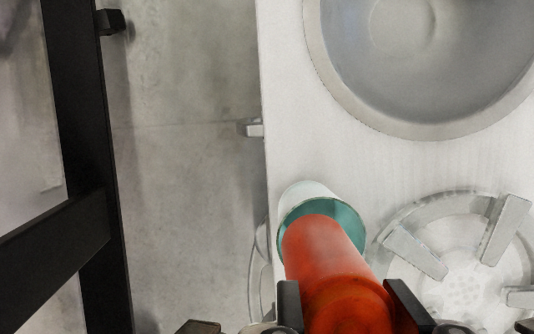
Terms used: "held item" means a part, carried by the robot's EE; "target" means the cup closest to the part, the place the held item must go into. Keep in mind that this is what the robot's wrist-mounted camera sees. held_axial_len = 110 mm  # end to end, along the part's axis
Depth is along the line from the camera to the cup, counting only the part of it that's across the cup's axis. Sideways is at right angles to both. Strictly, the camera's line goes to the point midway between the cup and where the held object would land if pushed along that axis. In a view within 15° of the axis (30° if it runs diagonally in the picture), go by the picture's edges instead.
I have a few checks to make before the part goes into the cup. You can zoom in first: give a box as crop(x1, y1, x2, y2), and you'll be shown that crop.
crop(210, 104, 440, 334)
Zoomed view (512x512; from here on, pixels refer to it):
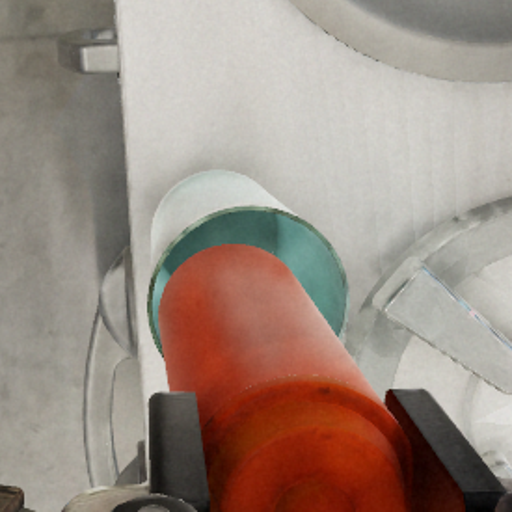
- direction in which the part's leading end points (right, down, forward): [-0.03, -0.15, 0.99]
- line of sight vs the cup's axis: 20°
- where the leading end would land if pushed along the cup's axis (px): (230, 312)
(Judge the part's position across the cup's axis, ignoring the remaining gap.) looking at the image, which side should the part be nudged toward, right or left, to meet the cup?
right
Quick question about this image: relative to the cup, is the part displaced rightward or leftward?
It's displaced leftward.
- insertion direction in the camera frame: [-0.02, -0.16, 0.99]
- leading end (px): (231, 314)
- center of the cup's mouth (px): (248, 305)
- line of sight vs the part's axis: 20°
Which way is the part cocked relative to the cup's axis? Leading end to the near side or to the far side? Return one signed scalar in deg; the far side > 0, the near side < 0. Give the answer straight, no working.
1
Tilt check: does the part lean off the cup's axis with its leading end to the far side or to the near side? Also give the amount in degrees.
far side, 1°
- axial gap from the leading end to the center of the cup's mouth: 1.0 mm
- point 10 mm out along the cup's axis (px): (255, 319)
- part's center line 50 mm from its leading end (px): (266, 401)
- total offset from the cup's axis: 4.5 mm
